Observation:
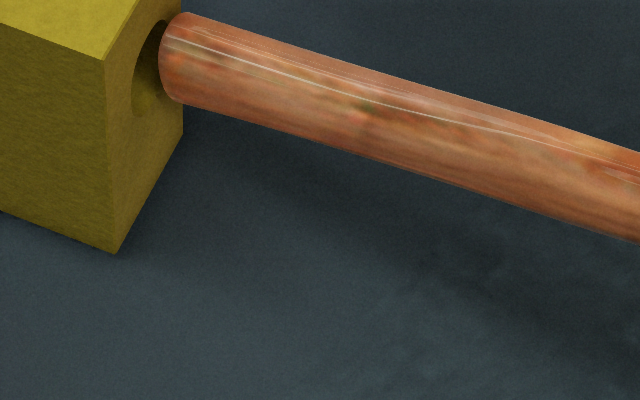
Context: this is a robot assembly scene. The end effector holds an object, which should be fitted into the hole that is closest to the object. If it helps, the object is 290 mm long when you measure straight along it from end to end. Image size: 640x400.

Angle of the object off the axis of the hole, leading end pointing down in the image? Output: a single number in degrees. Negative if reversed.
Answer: 3
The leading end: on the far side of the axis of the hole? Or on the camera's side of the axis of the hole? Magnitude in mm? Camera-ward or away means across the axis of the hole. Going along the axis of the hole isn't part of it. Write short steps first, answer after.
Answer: Leading end at (176, 55), hole at (150, 69)
Gap along the axis ≈ 4.3 mm
Pushed straight in, it lands at (163, 50)
Its miss has a component of 5.6 px away from the camera
Scale that way ≈ 0.96 px/mm
Offset = 5.6 / 0.96 = 5.8 mm
So: 5.8 mm to the far side
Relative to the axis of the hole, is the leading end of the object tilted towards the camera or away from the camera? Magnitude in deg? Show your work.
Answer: If it were straight, the object would be seen about 75° from end-on
It's seen about 63° from end-on
Its tail end leans 75 - 63 = 12° towards the camera, so its leading end points away from the camera
So: 12° away
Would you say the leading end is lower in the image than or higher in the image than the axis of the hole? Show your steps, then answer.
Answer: Leading end at (176, 55), hole at (150, 69)
Gap along the axis ≈ 4.3 mm
Pushed straight in, it lands at (163, 50)
Its miss has a component of 22.0 px up in the image
Scale that way ≈ 3.6 px/mm
Offset = 22.0 / 3.6 = 6.1 mm
So: higher
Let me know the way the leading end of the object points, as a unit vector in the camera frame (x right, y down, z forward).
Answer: [-0.88, -0.28, 0.38]
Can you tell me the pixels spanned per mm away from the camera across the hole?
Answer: 1.0
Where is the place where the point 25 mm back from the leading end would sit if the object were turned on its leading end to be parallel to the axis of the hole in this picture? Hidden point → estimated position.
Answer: (259, 86)
